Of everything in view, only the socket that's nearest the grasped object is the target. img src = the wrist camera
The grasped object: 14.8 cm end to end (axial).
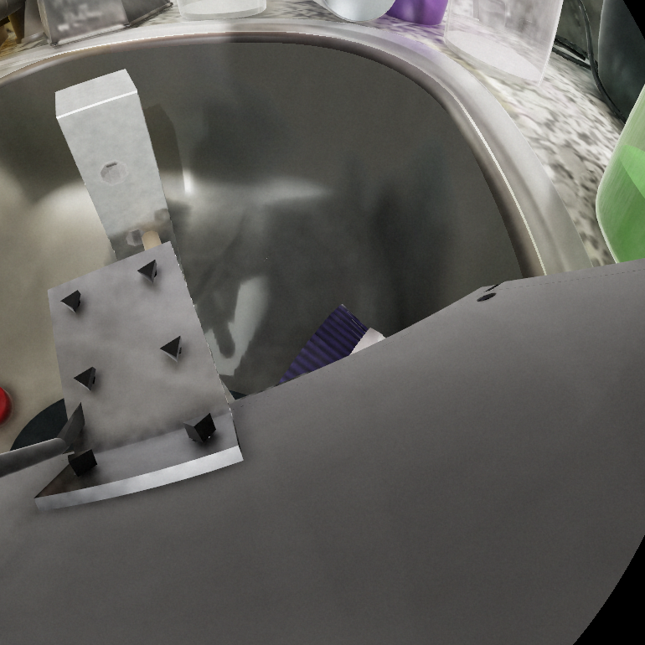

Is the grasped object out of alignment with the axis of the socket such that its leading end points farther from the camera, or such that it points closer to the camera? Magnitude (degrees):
0°
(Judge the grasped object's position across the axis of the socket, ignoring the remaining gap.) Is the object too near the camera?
No
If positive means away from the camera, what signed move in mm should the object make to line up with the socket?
-1.9 mm
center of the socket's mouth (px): (136, 238)
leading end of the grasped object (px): (150, 237)
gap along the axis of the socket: 0.9 mm
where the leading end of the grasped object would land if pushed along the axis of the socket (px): (149, 236)
